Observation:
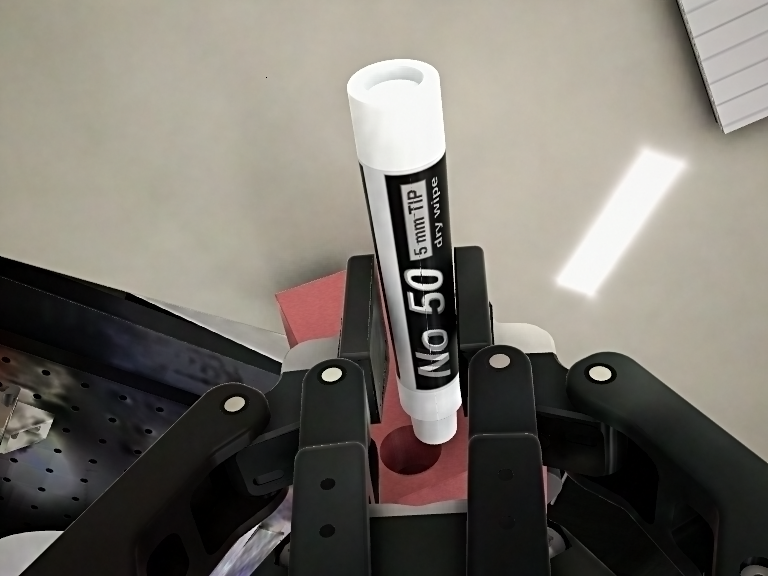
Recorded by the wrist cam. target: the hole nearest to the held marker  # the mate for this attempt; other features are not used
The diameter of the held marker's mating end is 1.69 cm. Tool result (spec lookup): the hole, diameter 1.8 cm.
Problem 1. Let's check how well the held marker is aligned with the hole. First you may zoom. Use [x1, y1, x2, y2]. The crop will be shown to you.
[230, 230, 550, 550]
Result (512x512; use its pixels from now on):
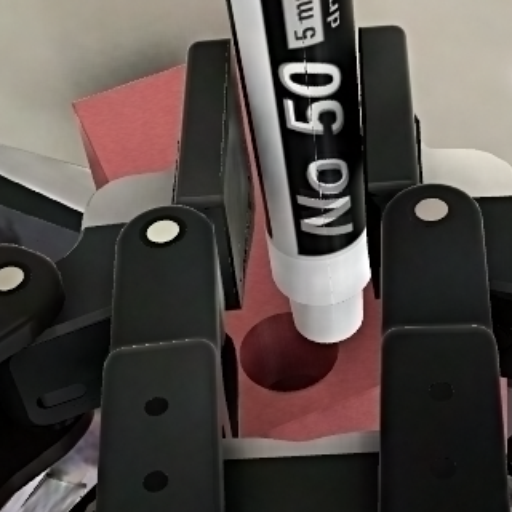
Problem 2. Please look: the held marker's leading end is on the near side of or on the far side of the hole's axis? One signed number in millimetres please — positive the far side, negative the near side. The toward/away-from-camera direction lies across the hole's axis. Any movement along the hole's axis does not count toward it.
-3.0
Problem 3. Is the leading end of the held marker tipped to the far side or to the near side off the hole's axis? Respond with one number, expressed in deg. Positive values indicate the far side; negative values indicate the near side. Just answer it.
0
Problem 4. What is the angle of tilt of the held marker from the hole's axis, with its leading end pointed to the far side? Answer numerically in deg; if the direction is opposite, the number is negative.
0
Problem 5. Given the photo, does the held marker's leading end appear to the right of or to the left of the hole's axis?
right
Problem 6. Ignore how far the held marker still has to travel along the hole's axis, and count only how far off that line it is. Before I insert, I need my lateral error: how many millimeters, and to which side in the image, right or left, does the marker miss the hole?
7.9 mm, right
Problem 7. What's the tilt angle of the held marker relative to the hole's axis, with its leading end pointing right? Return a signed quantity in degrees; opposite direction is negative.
-1
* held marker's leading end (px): (328, 315)
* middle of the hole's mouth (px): (288, 350)
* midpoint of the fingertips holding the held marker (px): (300, 87)
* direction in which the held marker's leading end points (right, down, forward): [0.12, 0.76, 0.64]
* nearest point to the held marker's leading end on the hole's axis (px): (281, 308)
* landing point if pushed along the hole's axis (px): (334, 357)
